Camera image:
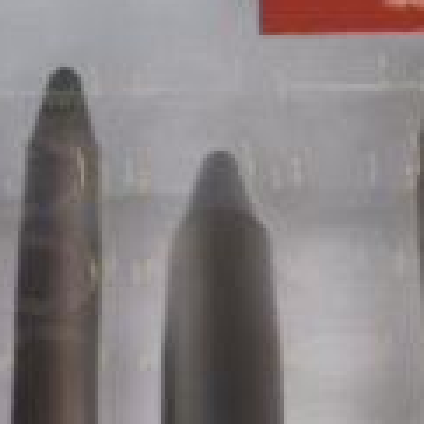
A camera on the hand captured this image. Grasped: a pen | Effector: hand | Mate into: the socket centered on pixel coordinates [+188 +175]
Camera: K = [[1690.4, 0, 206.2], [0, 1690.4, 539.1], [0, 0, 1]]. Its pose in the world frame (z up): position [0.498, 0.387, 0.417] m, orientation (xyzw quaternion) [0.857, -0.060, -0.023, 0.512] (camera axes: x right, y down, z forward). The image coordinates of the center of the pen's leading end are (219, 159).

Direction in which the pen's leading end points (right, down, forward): [0.00, -0.79, 0.61]
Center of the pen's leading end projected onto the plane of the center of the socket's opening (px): (219, 139)
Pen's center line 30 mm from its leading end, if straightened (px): (228, 415)
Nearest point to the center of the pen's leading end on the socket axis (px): (189, 194)
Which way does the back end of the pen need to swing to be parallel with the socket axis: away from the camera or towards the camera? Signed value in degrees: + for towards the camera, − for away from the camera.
-10
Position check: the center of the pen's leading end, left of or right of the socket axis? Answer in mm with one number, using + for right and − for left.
+3.2
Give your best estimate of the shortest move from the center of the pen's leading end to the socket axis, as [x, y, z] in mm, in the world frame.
[-3.7, -4.9, 0.0]
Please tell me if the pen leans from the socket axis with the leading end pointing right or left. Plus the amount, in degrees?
Right, 1°
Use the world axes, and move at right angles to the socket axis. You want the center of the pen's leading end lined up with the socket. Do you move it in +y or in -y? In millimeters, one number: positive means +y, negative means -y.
-4.9
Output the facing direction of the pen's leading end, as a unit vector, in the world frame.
[0.00, -0.17, -0.99]
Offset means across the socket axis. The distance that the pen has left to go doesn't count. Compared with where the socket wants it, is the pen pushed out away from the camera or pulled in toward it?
Pulled in
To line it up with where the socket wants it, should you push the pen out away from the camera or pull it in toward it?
Push out
